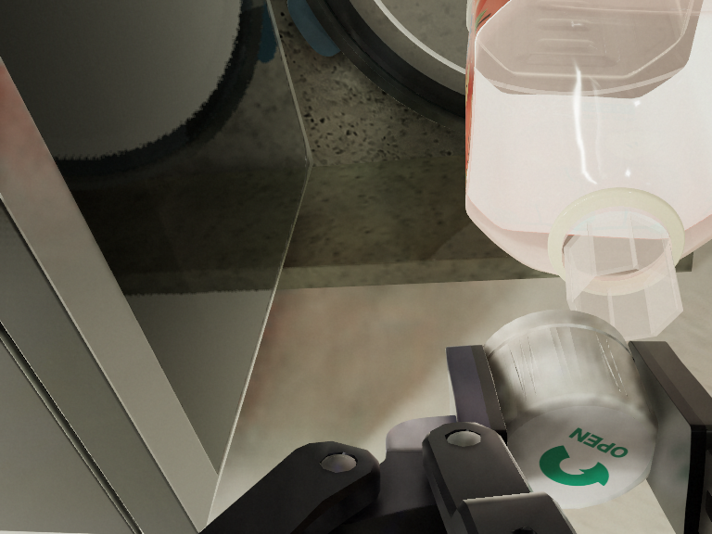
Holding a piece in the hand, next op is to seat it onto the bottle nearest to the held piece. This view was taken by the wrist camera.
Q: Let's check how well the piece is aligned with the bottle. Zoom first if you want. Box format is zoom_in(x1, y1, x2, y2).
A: zoom_in(272, 90, 712, 530)
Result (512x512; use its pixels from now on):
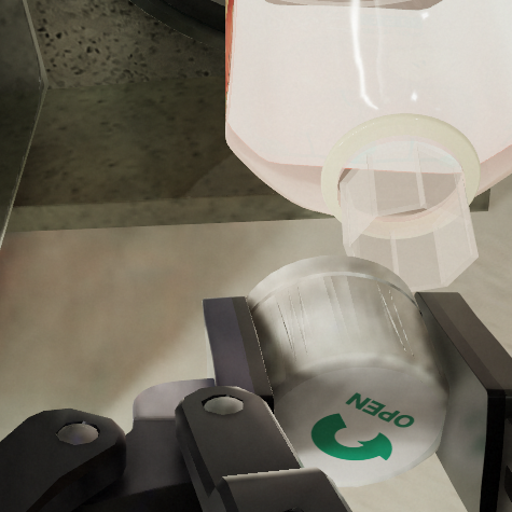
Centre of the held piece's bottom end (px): [323, 324]
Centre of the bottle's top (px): [410, 250]
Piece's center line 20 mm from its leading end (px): [345, 412]
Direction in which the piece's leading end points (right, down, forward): [0.02, -0.58, 0.81]
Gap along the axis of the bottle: 26 mm
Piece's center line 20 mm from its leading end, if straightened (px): [327, 422]
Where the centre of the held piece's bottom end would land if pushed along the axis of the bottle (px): [320, 220]

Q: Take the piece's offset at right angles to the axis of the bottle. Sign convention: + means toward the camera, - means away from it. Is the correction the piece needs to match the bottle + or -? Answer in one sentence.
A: The correction is -.

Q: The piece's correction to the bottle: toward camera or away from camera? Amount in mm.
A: Away from camera, 10 mm.

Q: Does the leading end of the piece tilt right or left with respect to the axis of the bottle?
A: Left

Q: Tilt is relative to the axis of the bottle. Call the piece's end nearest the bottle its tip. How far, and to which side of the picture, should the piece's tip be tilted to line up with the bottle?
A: 8° to the right

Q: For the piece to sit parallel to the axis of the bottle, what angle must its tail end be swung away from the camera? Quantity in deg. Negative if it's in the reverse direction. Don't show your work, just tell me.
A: 6

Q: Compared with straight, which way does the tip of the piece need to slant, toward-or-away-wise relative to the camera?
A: Toward the camera

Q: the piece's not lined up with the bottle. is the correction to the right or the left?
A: to the right

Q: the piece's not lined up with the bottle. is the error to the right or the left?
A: to the left
